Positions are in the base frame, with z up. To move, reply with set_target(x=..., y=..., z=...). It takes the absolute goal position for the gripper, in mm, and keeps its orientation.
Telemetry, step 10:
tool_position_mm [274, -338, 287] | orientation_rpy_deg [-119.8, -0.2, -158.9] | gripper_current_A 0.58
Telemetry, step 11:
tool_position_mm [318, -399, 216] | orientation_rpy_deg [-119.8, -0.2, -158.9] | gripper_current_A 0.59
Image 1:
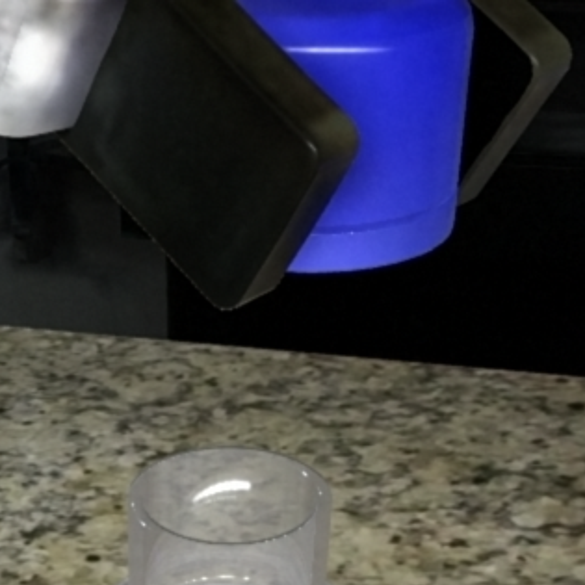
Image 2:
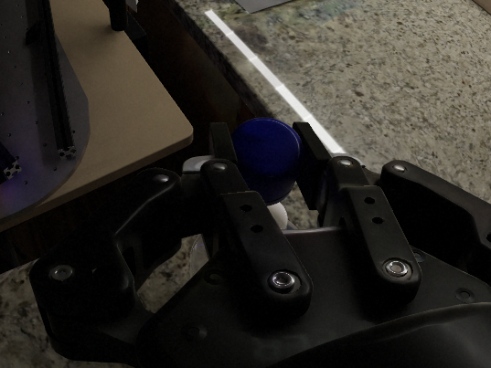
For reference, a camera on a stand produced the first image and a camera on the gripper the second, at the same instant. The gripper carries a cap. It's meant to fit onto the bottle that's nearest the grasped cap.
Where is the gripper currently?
[318, -399, 216]

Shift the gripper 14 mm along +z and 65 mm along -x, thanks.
set_target(x=253, y=-399, z=230)
